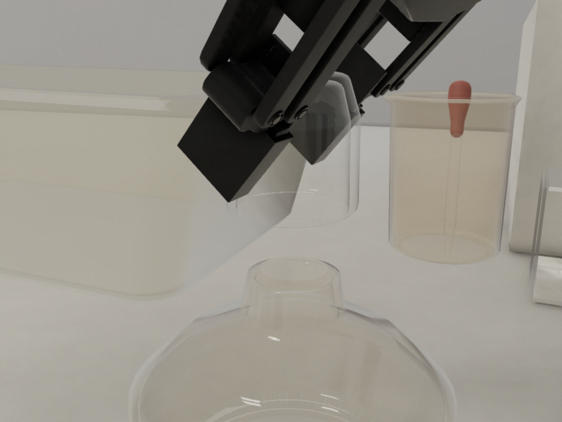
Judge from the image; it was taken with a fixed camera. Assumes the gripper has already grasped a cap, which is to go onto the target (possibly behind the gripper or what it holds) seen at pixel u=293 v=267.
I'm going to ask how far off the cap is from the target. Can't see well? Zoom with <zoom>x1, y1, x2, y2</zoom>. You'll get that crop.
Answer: <zoom>200, 90, 410, 300</zoom>
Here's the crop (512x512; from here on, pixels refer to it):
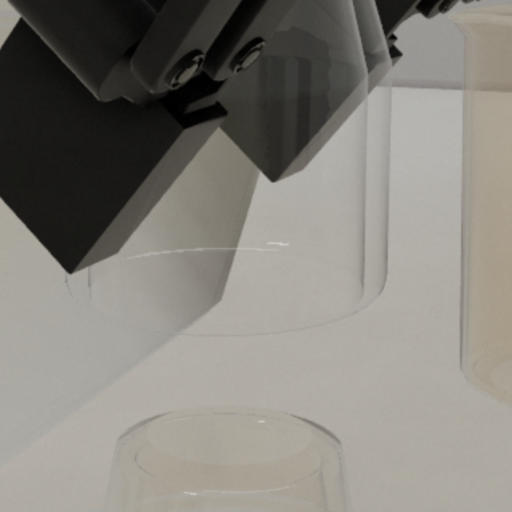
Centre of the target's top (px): (229, 433)
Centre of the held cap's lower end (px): (226, 293)
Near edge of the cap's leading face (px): (225, 342)
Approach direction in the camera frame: [0.00, 0.96, 0.26]
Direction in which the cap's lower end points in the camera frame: [0.02, 0.96, 0.27]
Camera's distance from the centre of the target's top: 15.0 cm
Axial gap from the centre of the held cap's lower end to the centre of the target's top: 15.0 mm
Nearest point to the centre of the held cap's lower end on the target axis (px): (230, 299)
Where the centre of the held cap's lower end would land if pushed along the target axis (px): (225, 425)
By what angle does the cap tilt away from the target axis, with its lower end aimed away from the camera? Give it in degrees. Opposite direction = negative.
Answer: 1
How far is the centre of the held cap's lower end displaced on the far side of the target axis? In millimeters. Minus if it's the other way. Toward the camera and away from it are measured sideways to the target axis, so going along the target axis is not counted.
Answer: 2.3
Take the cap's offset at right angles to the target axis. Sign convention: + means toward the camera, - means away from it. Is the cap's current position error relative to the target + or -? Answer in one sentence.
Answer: The error is -.
